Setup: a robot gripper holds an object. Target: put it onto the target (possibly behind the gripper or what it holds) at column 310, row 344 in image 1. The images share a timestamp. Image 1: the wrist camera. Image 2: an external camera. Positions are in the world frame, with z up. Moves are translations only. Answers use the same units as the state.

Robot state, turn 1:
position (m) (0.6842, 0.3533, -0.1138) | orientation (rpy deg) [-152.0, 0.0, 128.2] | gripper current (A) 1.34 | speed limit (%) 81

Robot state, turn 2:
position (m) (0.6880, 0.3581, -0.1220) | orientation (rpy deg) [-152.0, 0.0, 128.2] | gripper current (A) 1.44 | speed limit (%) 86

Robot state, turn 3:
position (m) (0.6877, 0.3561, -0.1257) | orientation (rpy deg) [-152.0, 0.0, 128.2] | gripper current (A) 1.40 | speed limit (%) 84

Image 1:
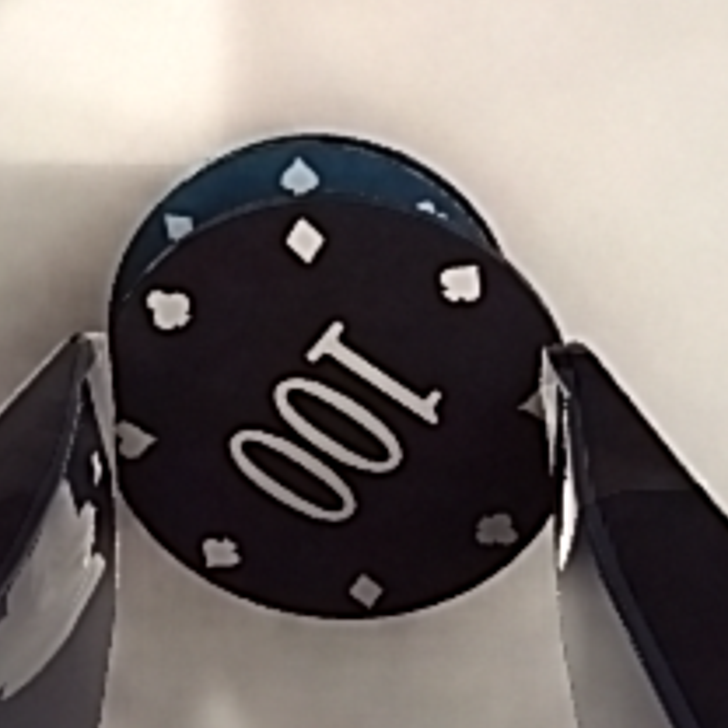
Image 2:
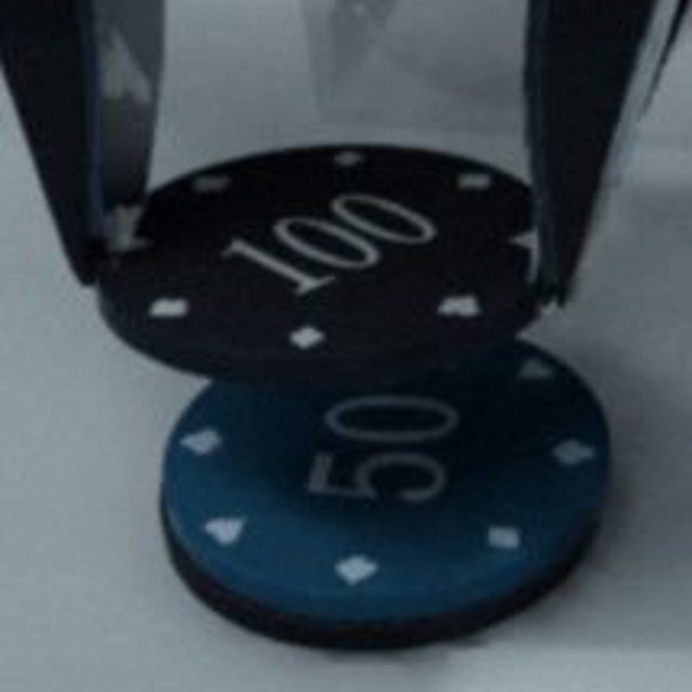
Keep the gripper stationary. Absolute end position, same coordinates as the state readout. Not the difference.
(0.6877, 0.3561, -0.1257)
